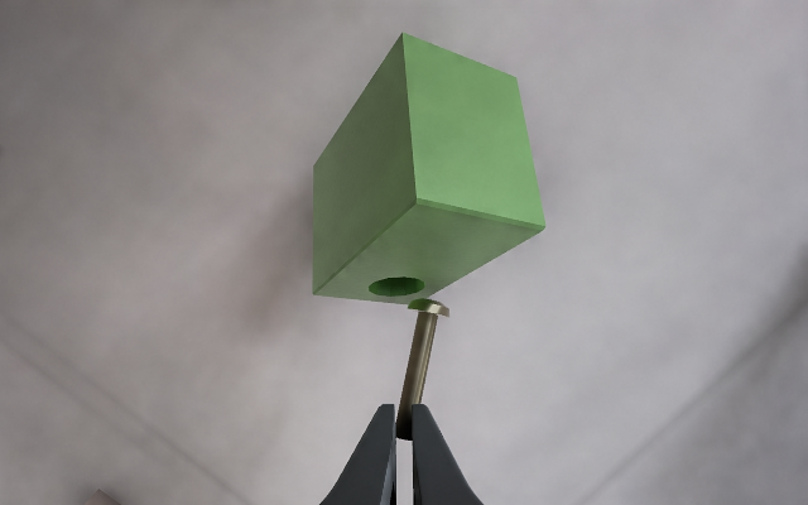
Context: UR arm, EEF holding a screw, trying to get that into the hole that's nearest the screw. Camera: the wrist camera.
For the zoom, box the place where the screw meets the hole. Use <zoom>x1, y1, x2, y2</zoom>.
<zoom>280, 240, 520, 480</zoom>
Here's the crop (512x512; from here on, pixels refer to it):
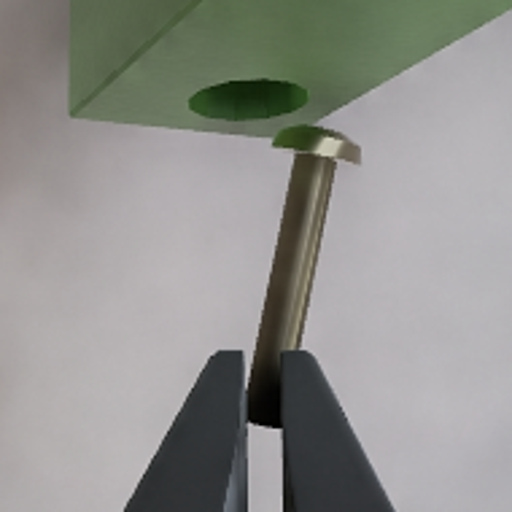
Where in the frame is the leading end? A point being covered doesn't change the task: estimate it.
(321, 129)
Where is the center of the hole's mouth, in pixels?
(249, 101)
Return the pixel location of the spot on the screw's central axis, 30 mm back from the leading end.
(264, 412)
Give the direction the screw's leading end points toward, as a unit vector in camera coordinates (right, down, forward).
[0.21, -0.96, 0.17]
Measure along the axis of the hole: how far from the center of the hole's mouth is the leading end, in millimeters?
3 mm
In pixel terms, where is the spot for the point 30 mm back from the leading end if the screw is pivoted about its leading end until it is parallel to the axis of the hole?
(348, 422)
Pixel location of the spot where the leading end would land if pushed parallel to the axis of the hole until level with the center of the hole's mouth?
(319, 104)
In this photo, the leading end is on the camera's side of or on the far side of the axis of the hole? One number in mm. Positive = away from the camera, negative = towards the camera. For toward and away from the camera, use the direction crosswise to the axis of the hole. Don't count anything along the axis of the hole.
3
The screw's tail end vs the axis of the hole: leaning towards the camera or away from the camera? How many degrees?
Away, 13°
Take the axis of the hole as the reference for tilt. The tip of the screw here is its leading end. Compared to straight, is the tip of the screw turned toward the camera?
Yes
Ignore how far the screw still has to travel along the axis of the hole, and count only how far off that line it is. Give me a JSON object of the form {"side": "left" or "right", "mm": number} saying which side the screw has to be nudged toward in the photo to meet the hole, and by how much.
{"side": "left", "mm": 8}
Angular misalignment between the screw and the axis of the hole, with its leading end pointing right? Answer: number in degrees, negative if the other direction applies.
16
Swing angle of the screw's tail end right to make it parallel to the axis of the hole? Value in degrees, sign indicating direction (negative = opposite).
16
